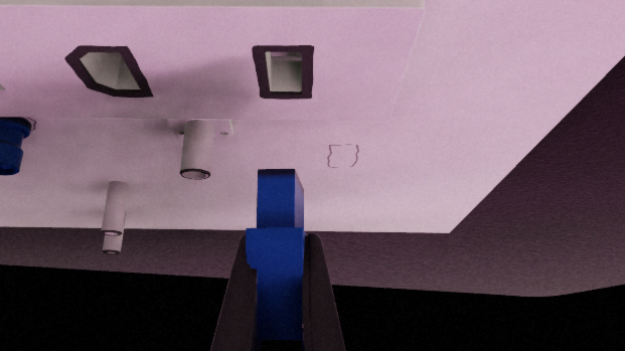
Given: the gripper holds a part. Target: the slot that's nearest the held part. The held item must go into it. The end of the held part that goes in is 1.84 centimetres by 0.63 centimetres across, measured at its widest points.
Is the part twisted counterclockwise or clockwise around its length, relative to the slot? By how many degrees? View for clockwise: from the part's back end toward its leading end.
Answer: 5 degrees counterclockwise

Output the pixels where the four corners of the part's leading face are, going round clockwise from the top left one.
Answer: (257, 169), (294, 168), (304, 189), (272, 190)

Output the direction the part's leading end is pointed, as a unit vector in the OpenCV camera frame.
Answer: [0.01, -0.93, 0.36]

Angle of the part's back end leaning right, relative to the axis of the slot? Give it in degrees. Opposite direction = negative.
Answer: 1

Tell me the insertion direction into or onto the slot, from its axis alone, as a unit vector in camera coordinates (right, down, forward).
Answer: [0.02, -0.90, 0.44]

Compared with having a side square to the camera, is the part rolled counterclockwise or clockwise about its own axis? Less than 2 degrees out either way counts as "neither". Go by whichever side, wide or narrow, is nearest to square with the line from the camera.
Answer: counterclockwise

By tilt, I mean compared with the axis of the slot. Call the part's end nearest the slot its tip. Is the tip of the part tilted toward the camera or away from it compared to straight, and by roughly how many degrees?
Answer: Toward the camera, 5°

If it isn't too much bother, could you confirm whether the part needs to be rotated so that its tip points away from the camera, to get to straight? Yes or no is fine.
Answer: Yes

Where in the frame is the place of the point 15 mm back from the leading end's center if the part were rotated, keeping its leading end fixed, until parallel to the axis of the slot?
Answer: (280, 264)

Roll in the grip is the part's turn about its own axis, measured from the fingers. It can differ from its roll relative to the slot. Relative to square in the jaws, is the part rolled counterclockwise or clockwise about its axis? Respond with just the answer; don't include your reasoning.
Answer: counterclockwise

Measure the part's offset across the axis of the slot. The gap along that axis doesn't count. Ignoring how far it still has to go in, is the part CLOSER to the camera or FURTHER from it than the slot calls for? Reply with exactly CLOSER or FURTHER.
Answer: CLOSER

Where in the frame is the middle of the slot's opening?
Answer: (284, 74)

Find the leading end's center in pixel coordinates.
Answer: (282, 180)

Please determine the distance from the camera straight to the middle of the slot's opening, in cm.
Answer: 12.4 cm

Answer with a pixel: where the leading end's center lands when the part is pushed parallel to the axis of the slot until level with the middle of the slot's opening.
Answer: (285, 61)

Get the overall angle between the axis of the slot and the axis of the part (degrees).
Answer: 5
